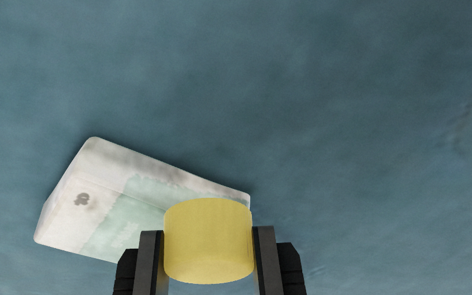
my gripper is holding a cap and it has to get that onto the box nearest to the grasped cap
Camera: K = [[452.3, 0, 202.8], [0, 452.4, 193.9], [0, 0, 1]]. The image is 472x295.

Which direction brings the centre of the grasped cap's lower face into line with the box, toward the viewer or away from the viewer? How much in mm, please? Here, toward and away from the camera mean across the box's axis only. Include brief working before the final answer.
Leading end at (207, 216), box at (139, 240)
Gap along the axis ≈ 7.7 mm
Pushed straight on, it lands at (207, 198)
Its miss has a component of 43.2 px toward the viewer
Scale that way ≈ 1.47 px/mm
Offset = 43.2 / 1.47 = 29.4 mm
So: 29.4 mm away

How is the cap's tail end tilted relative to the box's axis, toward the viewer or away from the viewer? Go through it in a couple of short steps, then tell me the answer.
Leading end at (207, 216)
10 mm back along its center line: (208, 244)
If it were straight, that would be at (208, 241)
The difference has a component of 2.7 px away from the viewer
At about 1.58 px/mm, that's 2.7 / 1.58 = 1.7 mm
Its tail end leans asin(1.7 / 10) = 10° that way, so its leading end points toward the viewer
So: away

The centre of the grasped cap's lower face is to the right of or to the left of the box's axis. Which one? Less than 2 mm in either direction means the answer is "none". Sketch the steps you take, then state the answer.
Leading end at (207, 216), box at (139, 240)
Gap along the axis ≈ 7.7 mm
Pushed straight on, it lands at (207, 198)
Its miss has a component of 66.3 px to the right
Scale that way ≈ 2.66 px/mm
Offset = 66.3 / 2.66 = 24.9 mm
So: right
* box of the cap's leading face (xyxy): [163, 197, 251, 233]
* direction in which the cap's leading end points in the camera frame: [-0.02, -0.89, 0.45]
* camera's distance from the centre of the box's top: 18.4 cm
